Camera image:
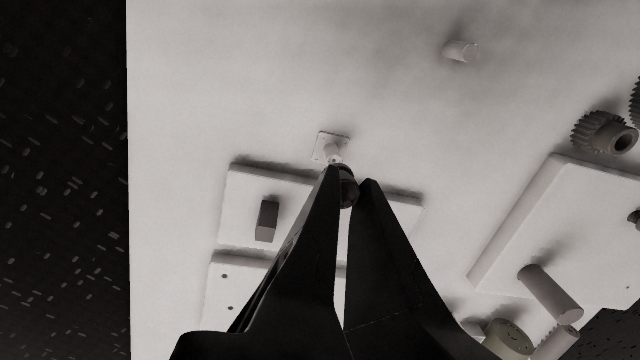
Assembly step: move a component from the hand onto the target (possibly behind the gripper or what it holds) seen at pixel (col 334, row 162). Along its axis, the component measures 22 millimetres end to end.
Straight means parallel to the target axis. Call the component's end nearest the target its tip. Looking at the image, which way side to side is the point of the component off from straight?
Left

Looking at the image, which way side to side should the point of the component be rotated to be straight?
Right

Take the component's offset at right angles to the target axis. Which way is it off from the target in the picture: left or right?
Left

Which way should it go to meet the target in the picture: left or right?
Right

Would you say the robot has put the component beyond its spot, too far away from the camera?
No

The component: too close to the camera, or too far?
Too close

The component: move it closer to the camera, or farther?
Farther
